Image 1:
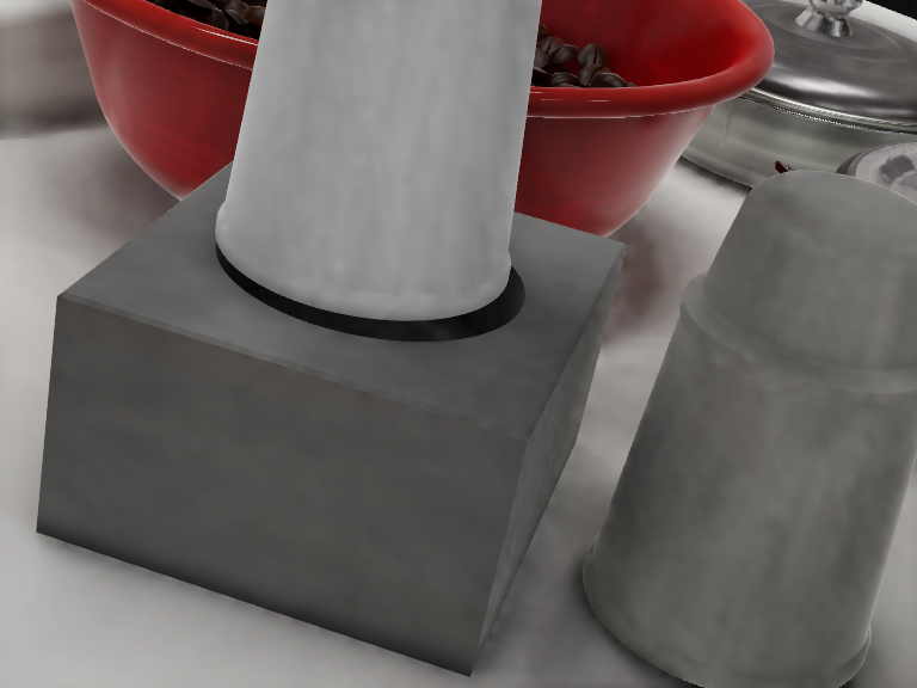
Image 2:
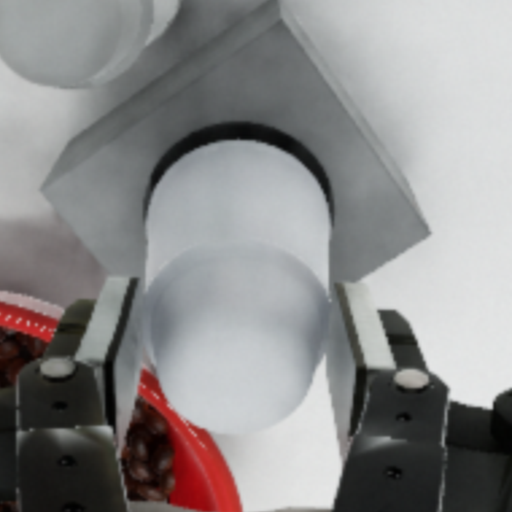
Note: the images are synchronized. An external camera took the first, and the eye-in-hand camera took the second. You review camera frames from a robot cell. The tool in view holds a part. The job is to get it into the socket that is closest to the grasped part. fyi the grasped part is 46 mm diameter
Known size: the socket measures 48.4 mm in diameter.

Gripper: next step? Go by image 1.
Shift the part 1.8 mm right and 2.3 mm closer to the camera. Then slide it straight in.
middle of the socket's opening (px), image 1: [372, 265]
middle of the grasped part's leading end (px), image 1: [363, 252]
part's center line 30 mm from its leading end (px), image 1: [394, 69]
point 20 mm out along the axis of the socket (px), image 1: [394, 145]
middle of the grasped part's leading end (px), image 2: [238, 225]
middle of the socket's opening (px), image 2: [238, 213]
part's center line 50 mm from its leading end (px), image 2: [236, 325]
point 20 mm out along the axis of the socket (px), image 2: [237, 247]
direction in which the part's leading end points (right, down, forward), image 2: [0.03, -0.31, 0.95]
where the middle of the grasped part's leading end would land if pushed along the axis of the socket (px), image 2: [238, 224]
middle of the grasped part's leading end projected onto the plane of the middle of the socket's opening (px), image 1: [362, 257]
